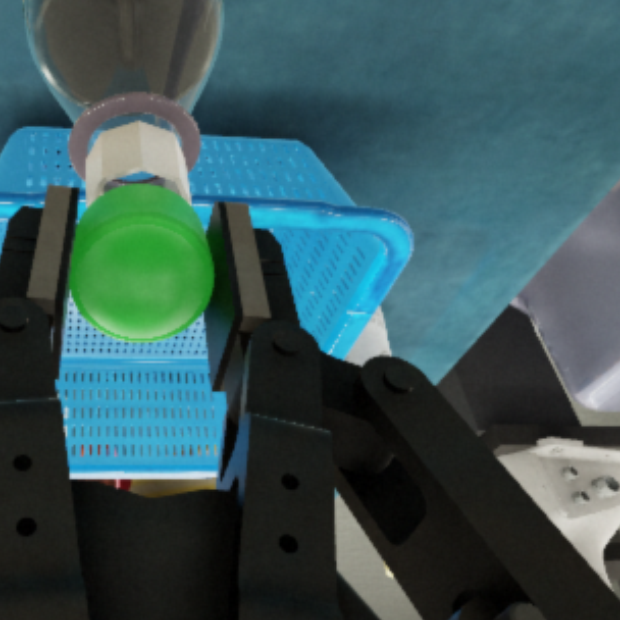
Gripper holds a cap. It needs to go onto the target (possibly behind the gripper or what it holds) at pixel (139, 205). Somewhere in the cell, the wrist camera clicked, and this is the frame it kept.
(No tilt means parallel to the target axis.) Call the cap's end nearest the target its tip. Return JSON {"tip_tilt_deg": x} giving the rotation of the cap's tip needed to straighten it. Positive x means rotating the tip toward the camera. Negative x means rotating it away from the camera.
{"tip_tilt_deg": 26}
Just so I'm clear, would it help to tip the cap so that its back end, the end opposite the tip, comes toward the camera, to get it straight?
No
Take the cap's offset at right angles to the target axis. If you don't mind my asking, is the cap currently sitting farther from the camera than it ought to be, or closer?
farther
